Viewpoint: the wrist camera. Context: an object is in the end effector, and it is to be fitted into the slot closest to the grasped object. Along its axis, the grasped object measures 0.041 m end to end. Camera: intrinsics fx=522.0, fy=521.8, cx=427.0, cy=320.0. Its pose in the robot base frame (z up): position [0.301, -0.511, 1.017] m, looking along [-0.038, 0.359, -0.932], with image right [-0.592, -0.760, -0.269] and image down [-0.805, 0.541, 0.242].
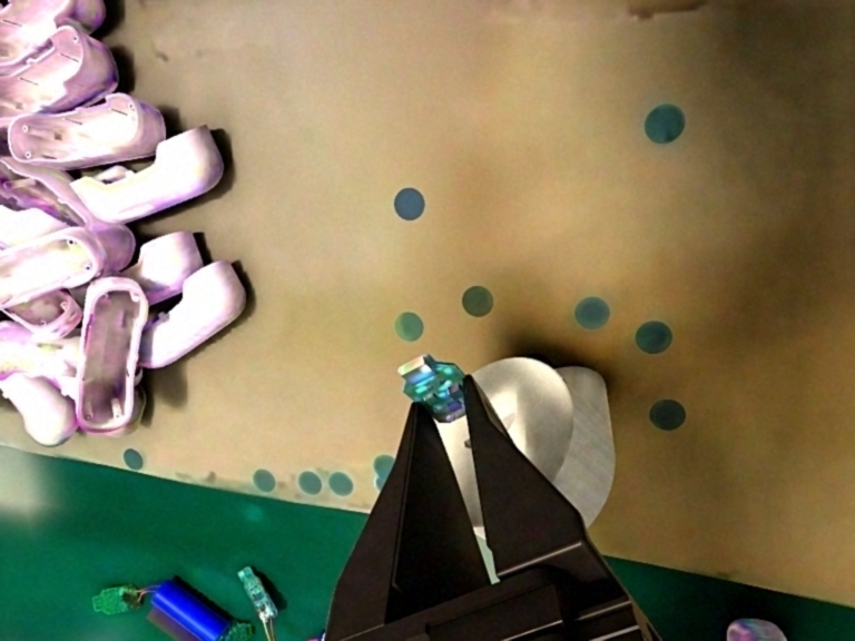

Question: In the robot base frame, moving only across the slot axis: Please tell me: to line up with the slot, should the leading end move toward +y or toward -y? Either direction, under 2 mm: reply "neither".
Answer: +y
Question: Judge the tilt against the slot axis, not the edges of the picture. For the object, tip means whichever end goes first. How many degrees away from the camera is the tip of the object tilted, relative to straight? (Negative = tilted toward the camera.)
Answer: 12°
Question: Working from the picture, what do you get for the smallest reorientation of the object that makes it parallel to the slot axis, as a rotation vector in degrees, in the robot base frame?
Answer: [-5, 8, 8]
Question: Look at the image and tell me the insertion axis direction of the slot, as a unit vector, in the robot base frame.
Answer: [-0.84, 0.00, -0.54]
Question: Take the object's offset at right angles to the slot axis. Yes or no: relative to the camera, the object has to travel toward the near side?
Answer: No
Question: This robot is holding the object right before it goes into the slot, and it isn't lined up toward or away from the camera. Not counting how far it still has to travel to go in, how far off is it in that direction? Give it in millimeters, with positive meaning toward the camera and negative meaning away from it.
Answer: +3.8 mm
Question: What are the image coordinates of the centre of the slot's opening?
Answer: [490, 434]
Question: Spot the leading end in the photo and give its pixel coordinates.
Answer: [466, 414]
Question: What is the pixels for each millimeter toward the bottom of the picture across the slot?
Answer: 2.5
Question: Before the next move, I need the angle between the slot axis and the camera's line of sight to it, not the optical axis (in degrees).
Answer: 45°
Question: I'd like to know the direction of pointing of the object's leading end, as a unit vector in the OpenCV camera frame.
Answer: [0.49, 0.54, 0.69]
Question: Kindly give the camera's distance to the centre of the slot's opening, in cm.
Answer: 21.5 cm
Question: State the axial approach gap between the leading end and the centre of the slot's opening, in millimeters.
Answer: 19.9 mm
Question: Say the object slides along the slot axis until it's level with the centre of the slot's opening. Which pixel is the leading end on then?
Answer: [496, 437]
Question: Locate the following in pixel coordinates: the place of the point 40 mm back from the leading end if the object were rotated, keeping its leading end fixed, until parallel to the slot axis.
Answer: [393, 360]
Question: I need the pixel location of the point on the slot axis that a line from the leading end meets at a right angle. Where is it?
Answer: [460, 411]
